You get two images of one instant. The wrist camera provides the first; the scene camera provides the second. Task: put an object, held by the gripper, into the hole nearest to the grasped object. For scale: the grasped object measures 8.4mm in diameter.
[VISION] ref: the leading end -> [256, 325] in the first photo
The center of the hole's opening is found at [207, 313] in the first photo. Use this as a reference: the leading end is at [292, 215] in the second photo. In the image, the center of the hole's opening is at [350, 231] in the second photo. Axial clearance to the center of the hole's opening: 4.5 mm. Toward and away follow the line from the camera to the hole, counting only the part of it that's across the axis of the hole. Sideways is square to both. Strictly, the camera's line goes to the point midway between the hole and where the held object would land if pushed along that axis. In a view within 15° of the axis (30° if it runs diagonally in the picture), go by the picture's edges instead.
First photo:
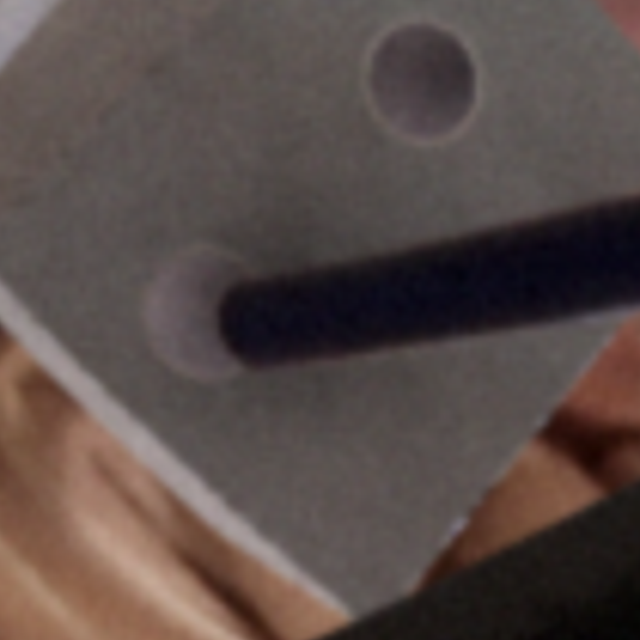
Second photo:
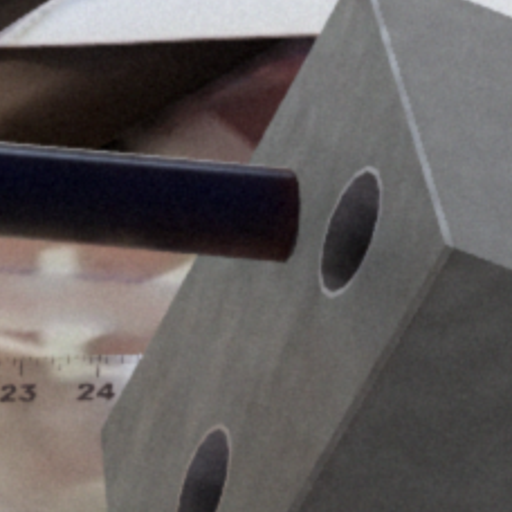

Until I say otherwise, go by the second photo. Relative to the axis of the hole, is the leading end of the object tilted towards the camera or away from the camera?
Towards

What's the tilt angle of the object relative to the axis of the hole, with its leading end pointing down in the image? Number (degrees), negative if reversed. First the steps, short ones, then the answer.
Leading end at [292, 215]
20 mm back along its center line: [69, 195]
If it were straight, that would be at [87, 137]
The difference has a component of 61.3 px down in the image
At about 11.36 px/mm, that's 61.3 / 11.36 = 5.4 mm
Its rear end leans asin(5.4 / 20) = 16° that way, so its leading end points up in the image
=> -16

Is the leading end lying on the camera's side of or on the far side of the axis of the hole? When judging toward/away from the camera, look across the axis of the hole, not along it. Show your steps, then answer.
The second photo: leading end at [292, 215], hole at [350, 231]
The first photo: leading end at [256, 325], hole at [207, 313]
Let g be the gap along the axis, d the offset away from the second photo's camera, and s the offset downward in the second photo
s ≈ 0.5 mm
In the second photo it looks 5.2 mm out along the axis: 0.94 g + 0.35 d = 5.2
In the first photo it looks 4.2 mm out along the axis: 0.33 g + 0.94 d - 0.1 s = 4.2
Solving: g = 4.4 mm, d = 3.0 mm
=> Far side
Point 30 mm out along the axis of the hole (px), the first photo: [335, 367]
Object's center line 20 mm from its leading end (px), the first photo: [387, 302]
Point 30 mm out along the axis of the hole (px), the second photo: [39, 113]
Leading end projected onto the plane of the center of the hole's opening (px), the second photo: [337, 232]
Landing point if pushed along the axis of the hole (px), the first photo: [239, 318]
